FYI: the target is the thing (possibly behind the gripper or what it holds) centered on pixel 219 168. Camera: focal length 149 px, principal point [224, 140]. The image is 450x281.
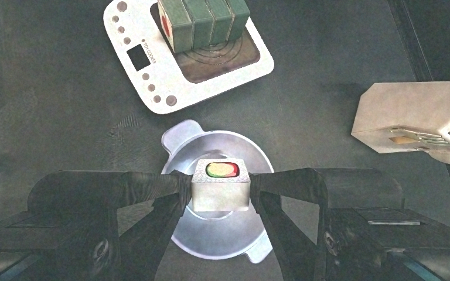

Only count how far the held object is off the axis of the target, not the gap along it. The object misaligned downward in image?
Yes
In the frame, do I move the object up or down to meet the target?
up
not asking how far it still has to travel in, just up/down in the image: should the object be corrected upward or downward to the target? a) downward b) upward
b
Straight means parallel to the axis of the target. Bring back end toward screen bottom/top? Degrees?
Toward screen top, 26°
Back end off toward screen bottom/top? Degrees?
Toward screen bottom, 26°
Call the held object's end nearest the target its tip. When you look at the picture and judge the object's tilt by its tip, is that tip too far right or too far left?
The tip is too far right.
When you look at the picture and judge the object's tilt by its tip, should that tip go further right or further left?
The tip should go further left.
